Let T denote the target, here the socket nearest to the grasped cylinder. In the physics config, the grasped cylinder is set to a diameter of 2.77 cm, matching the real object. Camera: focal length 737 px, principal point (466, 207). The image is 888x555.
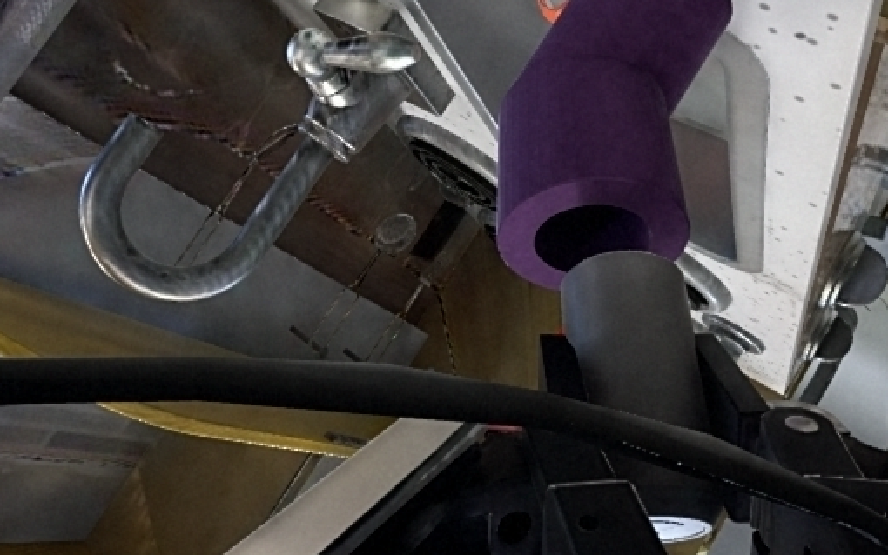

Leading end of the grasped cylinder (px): (620, 277)
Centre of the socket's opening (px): (592, 241)
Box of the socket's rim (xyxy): [533, 204, 651, 274]
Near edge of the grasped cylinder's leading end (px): (618, 246)
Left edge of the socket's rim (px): (534, 247)
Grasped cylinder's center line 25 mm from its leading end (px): (633, 381)
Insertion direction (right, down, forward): [0.04, -0.77, 0.64]

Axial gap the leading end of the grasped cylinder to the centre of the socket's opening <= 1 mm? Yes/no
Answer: No
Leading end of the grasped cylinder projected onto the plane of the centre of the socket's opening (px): (615, 231)

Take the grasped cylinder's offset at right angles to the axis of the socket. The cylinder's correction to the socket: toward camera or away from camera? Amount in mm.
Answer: Away from camera, 3 mm.

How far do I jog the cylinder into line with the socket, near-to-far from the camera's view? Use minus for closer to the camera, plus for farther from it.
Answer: +3 mm

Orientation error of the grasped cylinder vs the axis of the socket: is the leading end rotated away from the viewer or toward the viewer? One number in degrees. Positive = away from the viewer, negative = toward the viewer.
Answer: -4

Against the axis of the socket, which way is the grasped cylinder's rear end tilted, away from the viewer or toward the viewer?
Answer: Away
